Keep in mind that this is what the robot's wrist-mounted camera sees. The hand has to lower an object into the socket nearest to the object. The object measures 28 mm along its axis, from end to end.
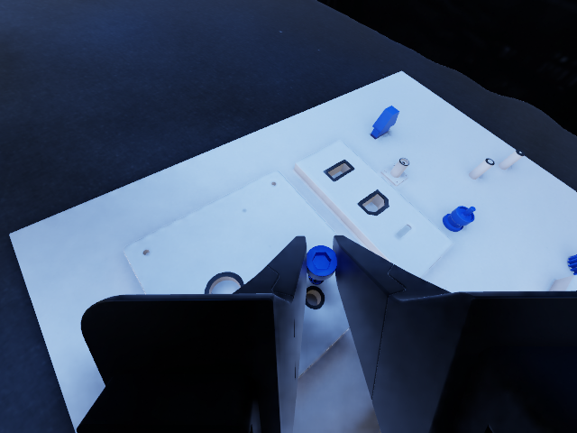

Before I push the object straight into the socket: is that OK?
Not yet. Tilt the object's rear end 10 deg right and 4 deg up in the image, pivoting on its leading end. Move the object 3.2 mm right and 5.4 mm down in the image. Then slide it straight in.
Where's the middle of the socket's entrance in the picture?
(313, 297)
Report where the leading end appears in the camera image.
(316, 276)
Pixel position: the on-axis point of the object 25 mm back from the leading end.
(320, 262)
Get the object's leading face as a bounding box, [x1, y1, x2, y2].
[308, 268, 324, 284]
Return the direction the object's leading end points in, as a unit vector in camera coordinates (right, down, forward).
[0.04, 0.45, 0.89]
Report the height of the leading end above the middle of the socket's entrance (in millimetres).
21.8 mm
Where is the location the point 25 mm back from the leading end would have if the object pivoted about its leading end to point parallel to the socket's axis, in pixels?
(330, 258)
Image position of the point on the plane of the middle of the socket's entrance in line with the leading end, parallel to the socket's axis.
(307, 287)
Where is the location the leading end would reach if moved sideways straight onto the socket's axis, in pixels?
(323, 287)
